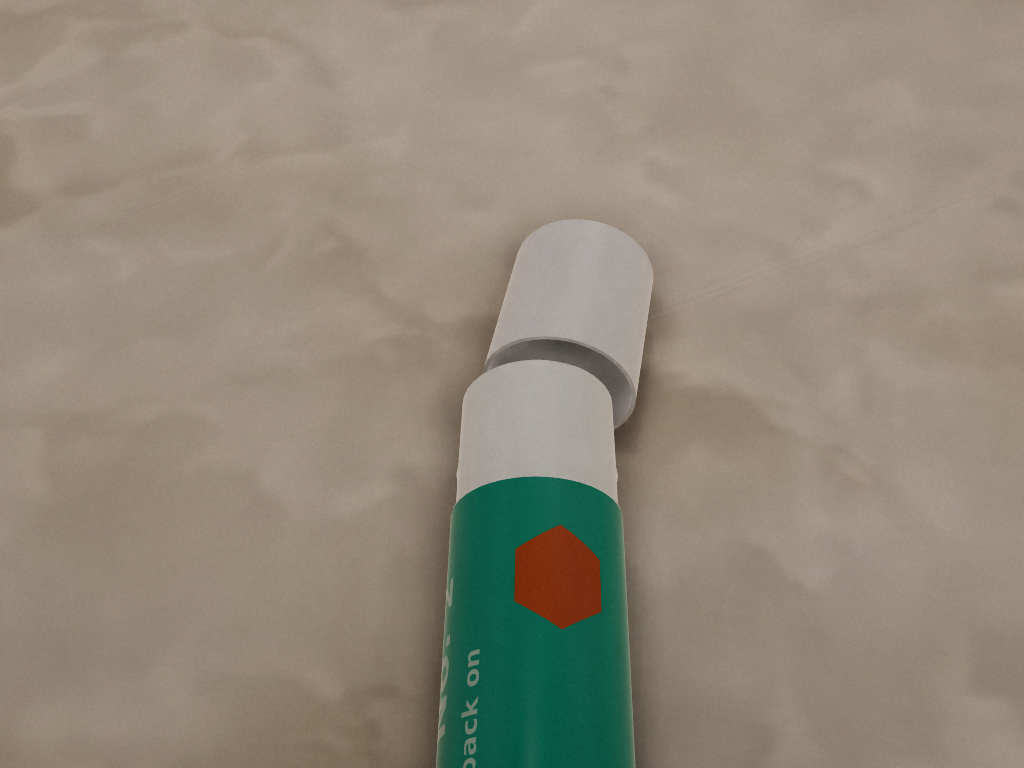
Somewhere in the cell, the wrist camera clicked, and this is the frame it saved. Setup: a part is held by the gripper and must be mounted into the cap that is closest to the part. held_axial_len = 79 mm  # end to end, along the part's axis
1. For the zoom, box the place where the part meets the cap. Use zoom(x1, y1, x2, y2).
zoom(210, 138, 840, 768)
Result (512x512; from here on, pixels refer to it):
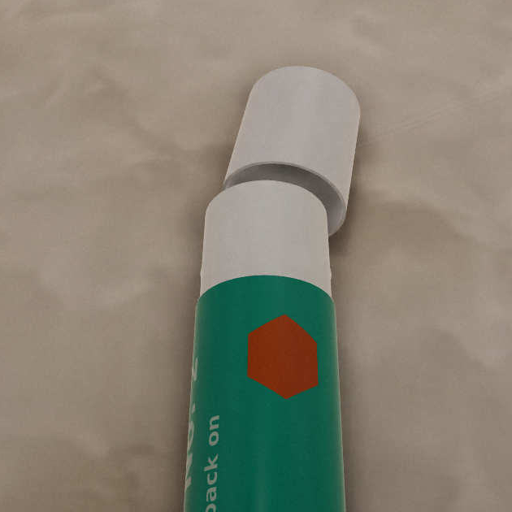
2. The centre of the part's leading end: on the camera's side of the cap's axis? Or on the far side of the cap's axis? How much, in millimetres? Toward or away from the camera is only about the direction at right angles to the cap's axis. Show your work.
Leading end at [266, 216], cap at [283, 204]
Gap along the axis ≈ 5.2 mm
Pushed straight in, it lands at [272, 190]
Its miss has a component of 12.1 px towards the camera
Scale that way ≈ 4.22 px/mm
Offset = 12.1 / 4.22 = 2.9 mm
Answer: 2.9 mm to the camera's side
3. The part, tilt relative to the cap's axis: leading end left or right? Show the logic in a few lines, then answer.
Leading end at [266, 216]
30 mm back along its center line: [265, 409]
If it were straight, that would be at [223, 399]
The difference has a component of 43.0 px right
At about 7.97 px/mm, that's 43.0 / 7.97 = 5.4 mm
Its tail end leans asin(5.4 / 30) = 10° that way, so its leading end points left
Answer: Left
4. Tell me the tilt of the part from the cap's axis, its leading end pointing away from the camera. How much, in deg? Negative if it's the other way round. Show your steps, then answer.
If it were straight, the part would be seen about 52° from end-on
It's seen about 54° from end-on
Its tail end leans 54 - 52 = 2° away from the camera, so its leading end points towards the camera
Answer: -2
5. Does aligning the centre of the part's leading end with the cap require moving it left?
No
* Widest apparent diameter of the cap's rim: 119 px
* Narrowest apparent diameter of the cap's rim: 75 px
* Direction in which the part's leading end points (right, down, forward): [0.02, -0.80, 0.60]
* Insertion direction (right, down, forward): [0.19, -0.75, 0.63]
